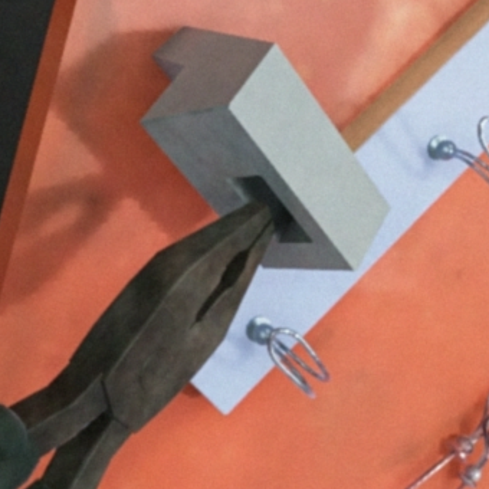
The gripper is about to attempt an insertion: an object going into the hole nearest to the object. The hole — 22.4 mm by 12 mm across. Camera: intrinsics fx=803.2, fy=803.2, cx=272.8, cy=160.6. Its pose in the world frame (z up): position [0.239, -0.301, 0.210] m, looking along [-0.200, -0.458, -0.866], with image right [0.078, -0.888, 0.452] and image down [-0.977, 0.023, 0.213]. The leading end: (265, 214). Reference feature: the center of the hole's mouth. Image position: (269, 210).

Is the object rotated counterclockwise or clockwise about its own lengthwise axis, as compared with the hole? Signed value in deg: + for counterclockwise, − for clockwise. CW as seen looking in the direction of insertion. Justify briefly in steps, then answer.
Across its leading end, its midline runs from (257, 211) to (273, 217)
Matched to the hole, that would run from (258, 214) to (272, 214)
So it's rolled about 21° clockwise
Answer: -21
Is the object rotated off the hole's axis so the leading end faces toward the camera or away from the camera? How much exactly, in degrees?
Away, 1°
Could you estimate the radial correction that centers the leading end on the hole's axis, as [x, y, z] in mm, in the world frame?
[-0.3, -0.3, 0.1]
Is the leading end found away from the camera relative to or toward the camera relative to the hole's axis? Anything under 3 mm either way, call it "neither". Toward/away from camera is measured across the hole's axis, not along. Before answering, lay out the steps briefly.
Leading end at (265, 214), hole at (269, 210)
Gap along the axis ≈ 1.5 mm
Pushed straight in, it lands at (268, 209)
Its miss has a component of 0.3 px toward the camera
Scale that way ≈ 2.12 px/mm
Offset = 0.3 / 2.12 = 0.1 mm
Answer: neither
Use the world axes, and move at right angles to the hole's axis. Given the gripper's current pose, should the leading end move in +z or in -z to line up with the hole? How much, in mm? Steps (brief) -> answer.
Move right ≈ 0.4 mm, along [-0.46, -0.72, 0.52]
Move away from the camera ≈ 0.1 mm, along [-0.64, -0.14, -0.76]
z: 0.4 × 0.52 + 0.1 × -0.76 = 0.1 mm
Answer: +z, 0.1 mm
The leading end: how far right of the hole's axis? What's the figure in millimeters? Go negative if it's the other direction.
-0.4
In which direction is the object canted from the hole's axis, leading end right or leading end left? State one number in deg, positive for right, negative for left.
8
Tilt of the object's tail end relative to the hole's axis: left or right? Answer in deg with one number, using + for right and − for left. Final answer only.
-8
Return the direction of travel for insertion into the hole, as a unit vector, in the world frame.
[0.62, -0.68, -0.40]
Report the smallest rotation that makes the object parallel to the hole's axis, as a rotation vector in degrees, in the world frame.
[4, 0, 6]
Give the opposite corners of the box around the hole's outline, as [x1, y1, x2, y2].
[224, 175, 314, 243]
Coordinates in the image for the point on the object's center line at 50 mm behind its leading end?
(116, 382)
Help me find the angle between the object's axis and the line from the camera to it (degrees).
60°
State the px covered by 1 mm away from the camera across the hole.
2.1
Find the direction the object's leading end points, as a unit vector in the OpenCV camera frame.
[0.57, -0.62, 0.54]
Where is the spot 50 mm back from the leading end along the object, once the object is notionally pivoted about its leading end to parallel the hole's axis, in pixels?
(142, 404)
